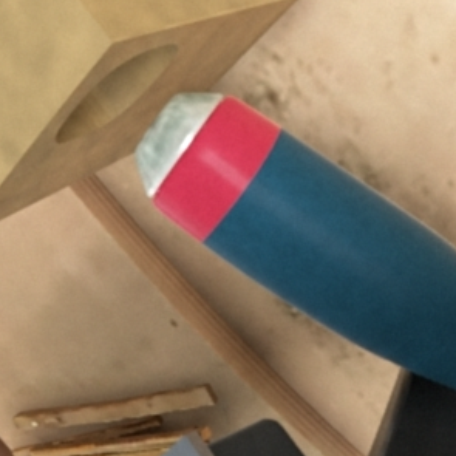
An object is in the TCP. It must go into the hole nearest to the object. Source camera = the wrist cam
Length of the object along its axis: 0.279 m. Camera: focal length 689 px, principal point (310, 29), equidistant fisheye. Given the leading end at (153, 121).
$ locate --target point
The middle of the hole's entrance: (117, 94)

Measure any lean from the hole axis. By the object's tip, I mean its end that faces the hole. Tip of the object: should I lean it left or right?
Right.

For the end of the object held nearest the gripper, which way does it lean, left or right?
right

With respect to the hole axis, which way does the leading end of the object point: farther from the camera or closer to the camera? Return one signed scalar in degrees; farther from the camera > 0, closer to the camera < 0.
-6

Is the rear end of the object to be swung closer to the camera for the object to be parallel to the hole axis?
Yes
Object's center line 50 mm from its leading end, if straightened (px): (295, 285)
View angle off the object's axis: 86°
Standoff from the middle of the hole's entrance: 1.07 cm
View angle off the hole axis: 76°
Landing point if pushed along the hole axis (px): (125, 87)

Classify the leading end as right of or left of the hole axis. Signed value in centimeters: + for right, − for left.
0.26

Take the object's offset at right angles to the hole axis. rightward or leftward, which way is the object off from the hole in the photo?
rightward
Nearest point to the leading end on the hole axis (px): (145, 128)
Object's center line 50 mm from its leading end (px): (326, 243)
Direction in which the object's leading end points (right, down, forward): [-0.81, -0.59, -0.03]
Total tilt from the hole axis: 16°
